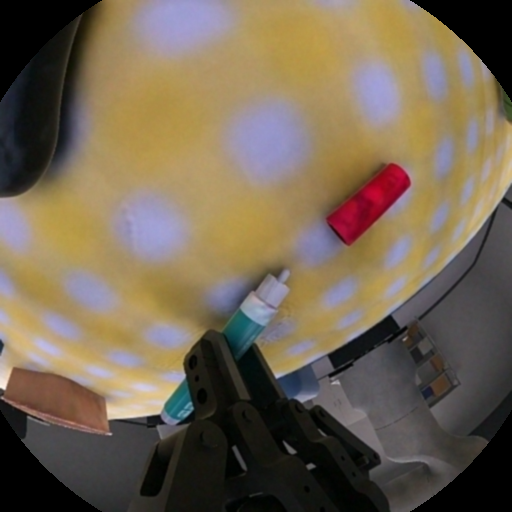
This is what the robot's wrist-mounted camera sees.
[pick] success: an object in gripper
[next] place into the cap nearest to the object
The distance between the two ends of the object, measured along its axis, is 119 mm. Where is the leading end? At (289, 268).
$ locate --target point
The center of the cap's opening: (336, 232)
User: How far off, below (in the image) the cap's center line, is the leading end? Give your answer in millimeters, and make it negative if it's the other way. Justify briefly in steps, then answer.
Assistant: Leading end at (289, 268), cap at (336, 232)
Gap along the axis ≈ 27.0 mm
Pushed straight in, it lands at (334, 229)
Its miss has a component of 4.0 px toward the top of the picture
Scale that way ≈ 2.27 px/mm
Offset = 4.0 / 2.27 = 1.8 mm
Answer: -1.8

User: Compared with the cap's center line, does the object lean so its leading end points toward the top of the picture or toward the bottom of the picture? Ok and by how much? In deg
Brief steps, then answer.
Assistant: Leading end at (289, 268)
50 mm back along its center line: (227, 350)
If it were straight, that would be at (218, 325)
The difference has a component of 23.8 px toward the bottom of the picture
At about 1.91 px/mm, that's 23.8 / 1.91 = 12.5 mm
Its rear end leans asin(12.5 / 50) = 14° that way, so its leading end points toward the top of the picture
Answer: 14° up

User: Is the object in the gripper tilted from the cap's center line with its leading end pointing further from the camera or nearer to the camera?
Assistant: Further
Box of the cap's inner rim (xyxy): [326, 220, 346, 244]
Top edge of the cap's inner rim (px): (326, 220)
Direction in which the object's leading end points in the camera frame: [0.59, -0.81, -0.01]
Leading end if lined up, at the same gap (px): (291, 271)
